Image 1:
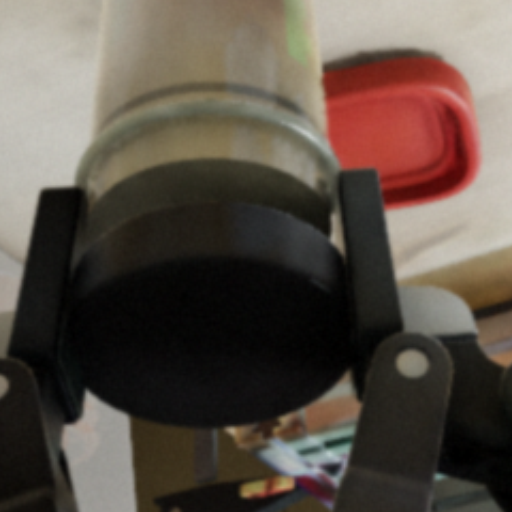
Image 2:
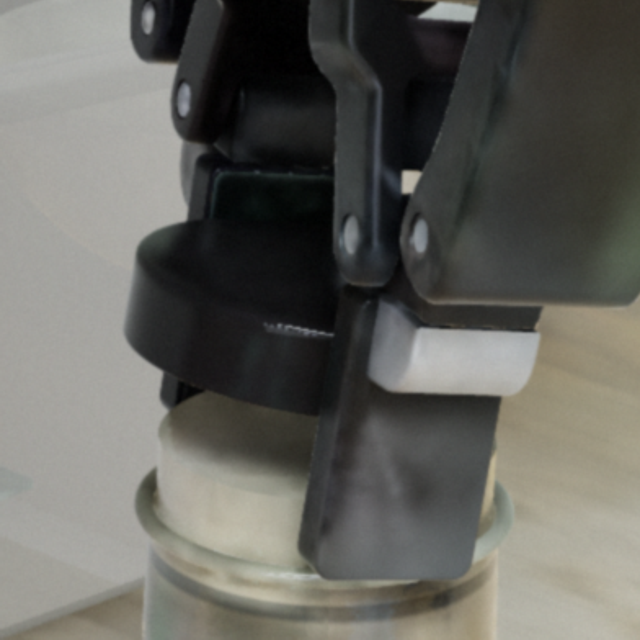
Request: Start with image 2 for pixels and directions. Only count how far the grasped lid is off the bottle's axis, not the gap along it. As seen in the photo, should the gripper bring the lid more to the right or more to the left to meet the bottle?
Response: It should bring it more to the right.
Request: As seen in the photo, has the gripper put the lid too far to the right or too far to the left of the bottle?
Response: It has put it too far to the left.
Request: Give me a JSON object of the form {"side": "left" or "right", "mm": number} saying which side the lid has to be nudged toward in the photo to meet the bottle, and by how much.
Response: {"side": "right", "mm": 2.6}
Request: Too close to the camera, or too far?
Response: Too close.
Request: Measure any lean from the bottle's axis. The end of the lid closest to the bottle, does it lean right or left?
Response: It leans left.
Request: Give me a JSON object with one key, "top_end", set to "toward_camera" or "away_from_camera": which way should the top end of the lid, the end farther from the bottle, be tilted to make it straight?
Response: {"top_end": "toward_camera"}
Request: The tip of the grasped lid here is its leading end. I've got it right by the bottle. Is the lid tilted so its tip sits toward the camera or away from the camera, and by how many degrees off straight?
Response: Tip toward the camera, 3°
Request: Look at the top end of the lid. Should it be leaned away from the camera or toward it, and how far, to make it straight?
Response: Toward the camera, 3 degrees
